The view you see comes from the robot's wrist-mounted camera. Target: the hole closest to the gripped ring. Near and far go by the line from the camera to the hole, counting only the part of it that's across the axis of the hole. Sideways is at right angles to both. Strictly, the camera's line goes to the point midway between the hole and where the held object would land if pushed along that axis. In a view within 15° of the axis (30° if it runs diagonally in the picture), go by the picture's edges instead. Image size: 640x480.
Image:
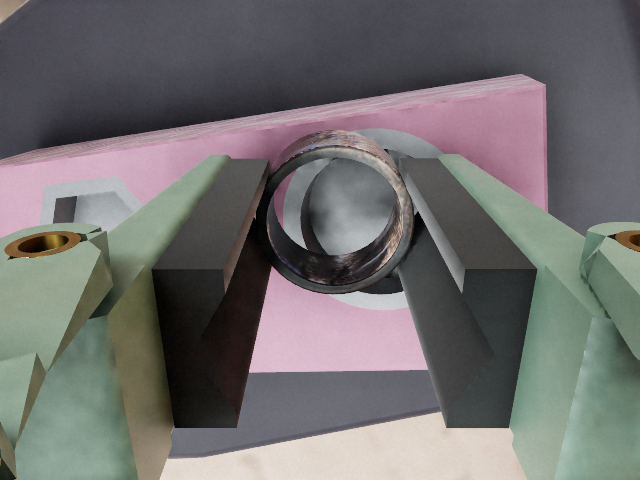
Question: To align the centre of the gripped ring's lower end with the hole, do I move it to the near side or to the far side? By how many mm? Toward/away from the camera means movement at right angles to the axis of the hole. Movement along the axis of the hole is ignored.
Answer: Far side, 2.6 mm
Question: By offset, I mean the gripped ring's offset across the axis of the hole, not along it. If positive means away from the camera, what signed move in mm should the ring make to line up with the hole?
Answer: +2.6 mm
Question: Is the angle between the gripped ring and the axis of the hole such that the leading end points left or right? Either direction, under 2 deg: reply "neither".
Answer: Left
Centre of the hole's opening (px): (375, 225)
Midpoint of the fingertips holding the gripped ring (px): (333, 212)
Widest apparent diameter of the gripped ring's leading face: 141 px
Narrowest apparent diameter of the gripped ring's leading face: 134 px
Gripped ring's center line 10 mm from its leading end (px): (334, 216)
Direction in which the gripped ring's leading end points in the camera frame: [0.01, -0.38, 0.92]
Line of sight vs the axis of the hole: 21.1 deg
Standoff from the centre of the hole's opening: 3.6 mm
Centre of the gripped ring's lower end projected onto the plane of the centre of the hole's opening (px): (336, 195)
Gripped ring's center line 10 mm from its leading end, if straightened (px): (324, 216)
